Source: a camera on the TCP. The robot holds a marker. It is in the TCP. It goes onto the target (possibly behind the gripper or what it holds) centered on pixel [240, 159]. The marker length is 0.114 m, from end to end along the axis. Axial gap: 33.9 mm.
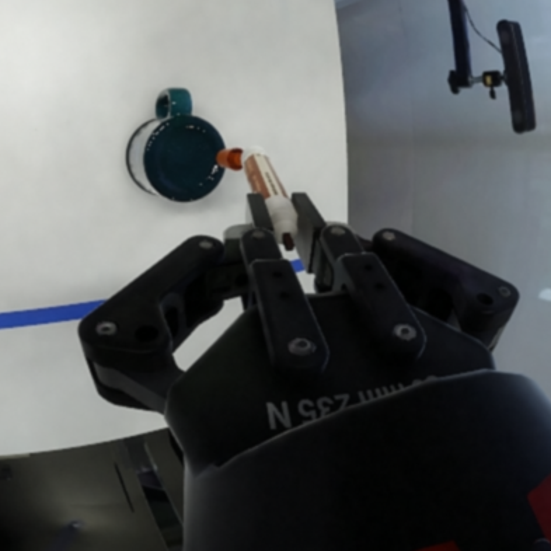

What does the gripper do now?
Tilt the marker's rear end 18° up in the image and 21° away from the camera, pivoting on its leading end. Move the marker 1.7 mm down in the image and 7.9 mm away from the camera. Then push it straight on.

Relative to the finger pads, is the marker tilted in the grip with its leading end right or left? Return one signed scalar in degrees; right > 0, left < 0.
0
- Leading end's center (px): (254, 158)
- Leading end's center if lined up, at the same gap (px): (263, 161)
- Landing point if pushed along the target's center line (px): (231, 156)
